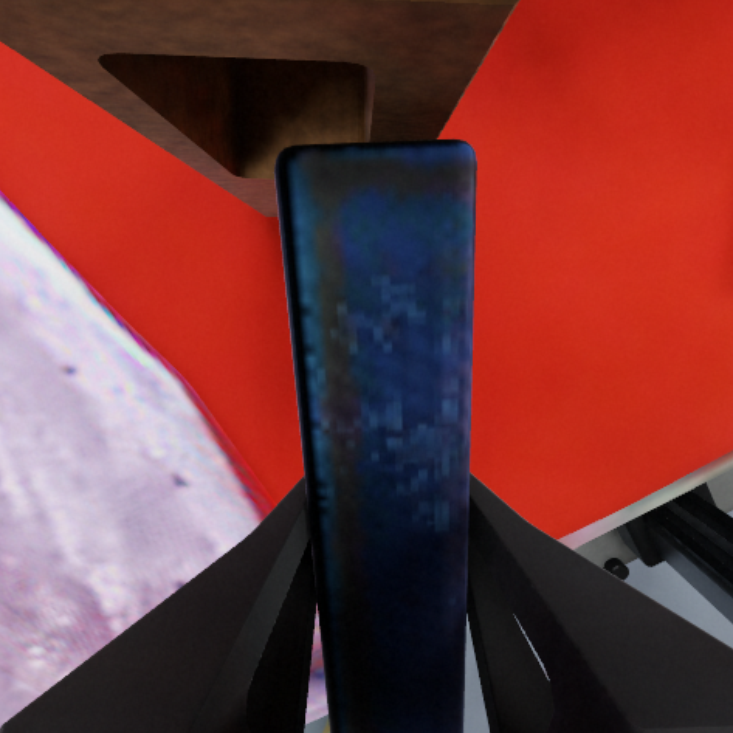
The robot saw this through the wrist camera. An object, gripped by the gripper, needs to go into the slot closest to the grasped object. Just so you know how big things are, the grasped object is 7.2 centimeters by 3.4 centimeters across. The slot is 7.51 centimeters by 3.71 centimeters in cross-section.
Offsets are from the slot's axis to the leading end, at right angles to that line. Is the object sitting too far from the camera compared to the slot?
Yes
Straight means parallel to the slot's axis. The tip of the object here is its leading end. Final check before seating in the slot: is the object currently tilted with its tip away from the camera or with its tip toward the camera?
It is tilted with its tip 2° toward the camera.
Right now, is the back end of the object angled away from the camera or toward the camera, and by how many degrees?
Away from the camera, 2 degrees
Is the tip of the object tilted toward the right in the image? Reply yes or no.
no
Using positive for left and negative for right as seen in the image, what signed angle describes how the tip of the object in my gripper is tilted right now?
4°
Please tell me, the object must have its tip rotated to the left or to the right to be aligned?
To the right.
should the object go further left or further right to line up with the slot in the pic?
further left
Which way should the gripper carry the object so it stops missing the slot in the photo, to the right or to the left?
It should carry it to the left.
